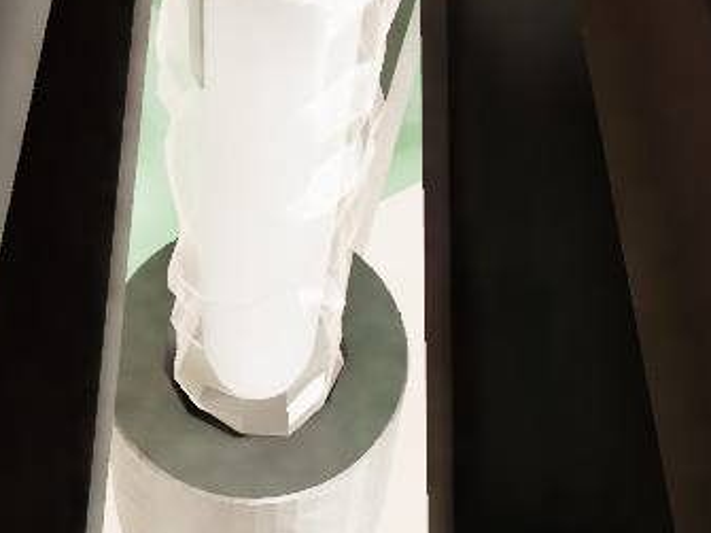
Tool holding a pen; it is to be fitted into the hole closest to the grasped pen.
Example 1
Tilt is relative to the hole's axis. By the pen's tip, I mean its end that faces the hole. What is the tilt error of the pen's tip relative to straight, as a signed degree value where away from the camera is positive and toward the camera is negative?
+5°
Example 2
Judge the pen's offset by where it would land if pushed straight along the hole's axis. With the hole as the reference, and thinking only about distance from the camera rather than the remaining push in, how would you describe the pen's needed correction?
Further from the camera
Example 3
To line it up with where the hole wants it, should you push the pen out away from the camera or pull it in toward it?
Push out
